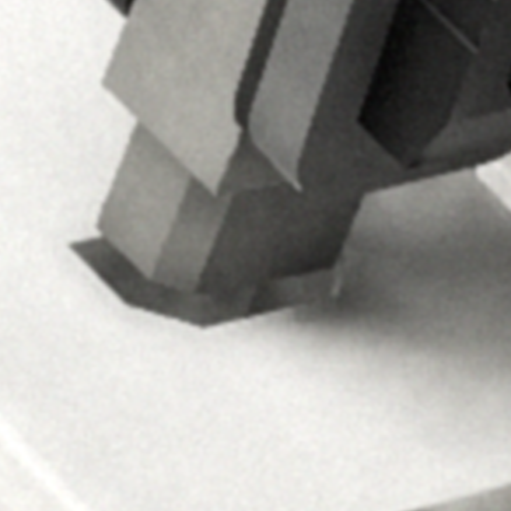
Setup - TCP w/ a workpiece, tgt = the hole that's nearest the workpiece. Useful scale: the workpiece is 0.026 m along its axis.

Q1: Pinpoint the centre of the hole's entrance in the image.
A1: (225, 261)
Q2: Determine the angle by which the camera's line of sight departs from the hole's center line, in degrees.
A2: 56°
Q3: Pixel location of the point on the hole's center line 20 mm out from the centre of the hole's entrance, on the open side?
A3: (309, 11)
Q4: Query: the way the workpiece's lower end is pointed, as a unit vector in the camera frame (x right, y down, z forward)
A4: [-0.33, 0.80, 0.50]
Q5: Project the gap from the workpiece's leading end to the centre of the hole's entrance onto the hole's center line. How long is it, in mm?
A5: 1 mm
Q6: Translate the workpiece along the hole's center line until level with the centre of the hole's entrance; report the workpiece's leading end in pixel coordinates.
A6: (221, 259)
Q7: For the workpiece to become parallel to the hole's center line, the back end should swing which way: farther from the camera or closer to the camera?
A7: Closer
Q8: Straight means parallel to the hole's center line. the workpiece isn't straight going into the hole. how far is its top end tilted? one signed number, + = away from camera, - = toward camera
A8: +3°
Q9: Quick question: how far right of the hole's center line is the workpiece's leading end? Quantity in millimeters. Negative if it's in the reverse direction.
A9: 0
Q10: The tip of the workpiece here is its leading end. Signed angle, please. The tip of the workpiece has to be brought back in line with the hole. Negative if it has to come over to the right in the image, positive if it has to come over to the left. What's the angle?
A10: -3°
